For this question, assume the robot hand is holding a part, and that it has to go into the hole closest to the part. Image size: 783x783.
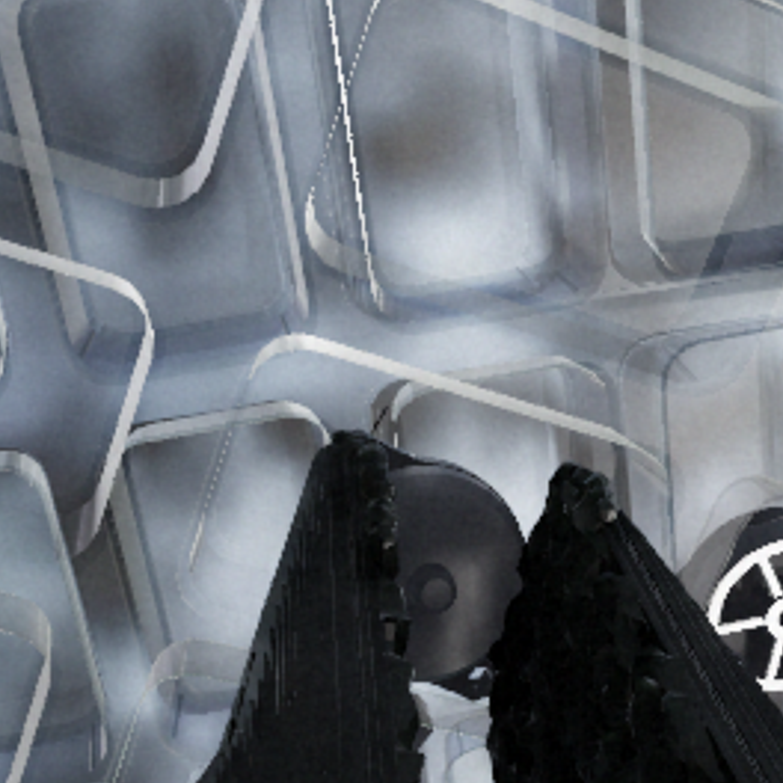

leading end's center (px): [414, 563]
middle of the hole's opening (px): [437, 534]
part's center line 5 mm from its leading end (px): [426, 579]
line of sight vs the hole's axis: 27°
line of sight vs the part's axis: 20°
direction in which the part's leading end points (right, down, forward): [-0.23, -0.16, 0.96]
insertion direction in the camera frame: [-0.17, -0.33, 0.93]
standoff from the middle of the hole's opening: 4.5 mm
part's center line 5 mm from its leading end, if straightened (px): [422, 589]
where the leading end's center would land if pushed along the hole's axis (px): [406, 540]
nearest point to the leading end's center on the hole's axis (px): [446, 555]

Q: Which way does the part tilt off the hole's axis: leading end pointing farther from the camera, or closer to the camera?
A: farther

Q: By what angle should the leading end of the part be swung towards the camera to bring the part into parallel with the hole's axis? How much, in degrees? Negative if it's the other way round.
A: 9

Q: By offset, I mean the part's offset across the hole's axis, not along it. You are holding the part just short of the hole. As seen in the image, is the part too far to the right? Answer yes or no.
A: No

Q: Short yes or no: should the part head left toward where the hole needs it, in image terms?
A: No

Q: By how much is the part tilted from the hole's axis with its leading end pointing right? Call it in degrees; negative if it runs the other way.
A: -6

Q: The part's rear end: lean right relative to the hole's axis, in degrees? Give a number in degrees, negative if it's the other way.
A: 6
